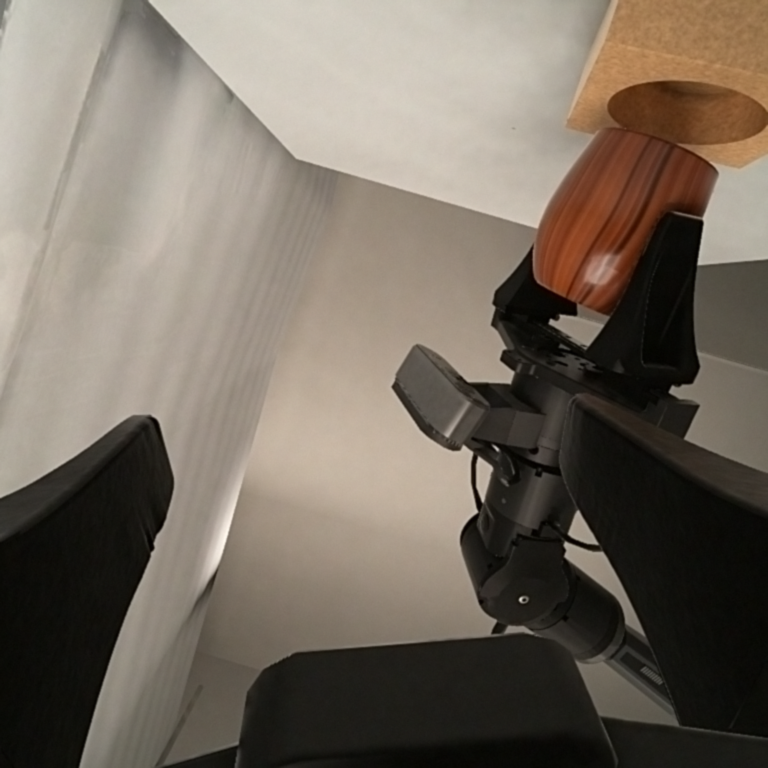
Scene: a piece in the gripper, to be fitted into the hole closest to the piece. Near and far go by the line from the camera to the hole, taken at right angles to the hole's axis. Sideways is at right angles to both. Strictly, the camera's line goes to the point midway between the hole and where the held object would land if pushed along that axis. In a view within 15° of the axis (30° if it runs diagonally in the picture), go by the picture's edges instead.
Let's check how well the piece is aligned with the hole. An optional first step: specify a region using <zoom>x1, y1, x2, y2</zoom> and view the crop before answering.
<zoom>318, 0, 768, 450</zoom>
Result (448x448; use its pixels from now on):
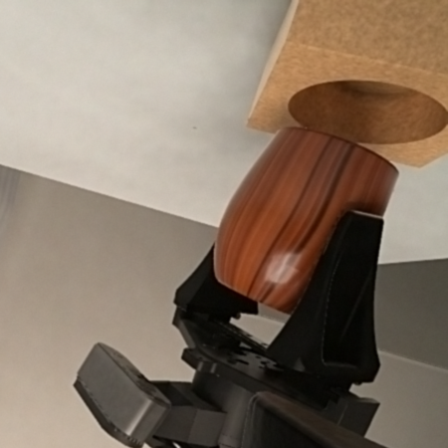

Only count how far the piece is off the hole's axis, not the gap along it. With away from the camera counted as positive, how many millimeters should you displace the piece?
5.4 mm

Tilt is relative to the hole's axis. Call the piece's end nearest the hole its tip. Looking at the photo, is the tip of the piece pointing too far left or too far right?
It's pointing too far right.

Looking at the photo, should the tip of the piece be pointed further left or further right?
It should be pointed further left.

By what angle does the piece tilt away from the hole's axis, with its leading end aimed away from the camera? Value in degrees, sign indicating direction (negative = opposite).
-7

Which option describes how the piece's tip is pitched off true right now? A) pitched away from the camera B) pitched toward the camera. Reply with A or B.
B
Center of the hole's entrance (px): (363, 115)
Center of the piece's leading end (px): (337, 152)
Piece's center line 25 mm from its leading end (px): (310, 199)
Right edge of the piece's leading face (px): (399, 175)
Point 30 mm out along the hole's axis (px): (340, 175)
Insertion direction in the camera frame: [0.27, -0.94, -0.19]
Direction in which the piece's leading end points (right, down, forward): [0.38, -0.85, -0.35]
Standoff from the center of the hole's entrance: 20.9 mm
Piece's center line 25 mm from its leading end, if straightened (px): (319, 201)
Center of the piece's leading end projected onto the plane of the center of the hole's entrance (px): (352, 109)
